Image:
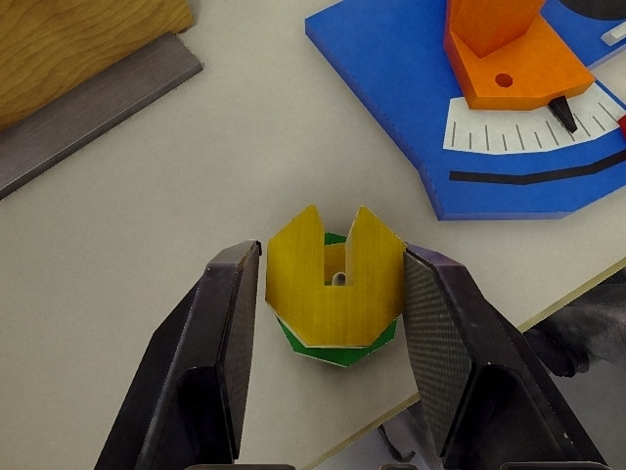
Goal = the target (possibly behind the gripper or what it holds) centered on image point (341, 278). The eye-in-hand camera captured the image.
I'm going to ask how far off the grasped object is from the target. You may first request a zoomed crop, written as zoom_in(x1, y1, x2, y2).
zoom_in(240, 190, 430, 380)
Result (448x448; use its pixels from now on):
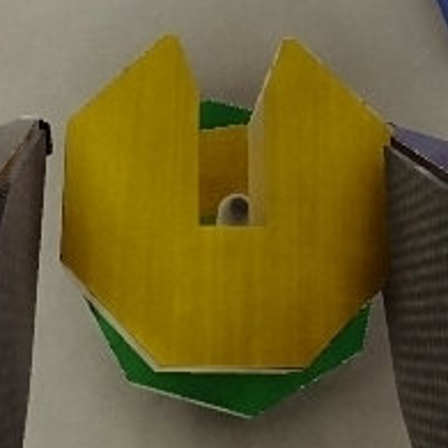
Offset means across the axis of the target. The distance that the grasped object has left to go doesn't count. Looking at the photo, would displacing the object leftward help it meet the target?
No
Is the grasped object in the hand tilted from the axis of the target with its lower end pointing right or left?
left
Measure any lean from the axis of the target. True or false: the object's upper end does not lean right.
false
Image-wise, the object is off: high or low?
Low
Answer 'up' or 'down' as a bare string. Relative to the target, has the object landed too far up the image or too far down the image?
down
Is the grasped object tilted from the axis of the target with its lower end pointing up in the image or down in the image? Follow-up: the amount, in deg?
2° up
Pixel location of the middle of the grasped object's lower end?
[219, 216]
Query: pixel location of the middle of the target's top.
[238, 207]
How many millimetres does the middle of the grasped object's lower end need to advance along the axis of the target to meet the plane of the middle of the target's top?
Can't tell exactly when looking along the axis: about 9 to 23 mm. A side view would help.
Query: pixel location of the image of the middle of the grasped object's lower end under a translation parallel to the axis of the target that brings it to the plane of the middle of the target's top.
[214, 248]
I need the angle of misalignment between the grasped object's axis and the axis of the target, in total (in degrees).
4
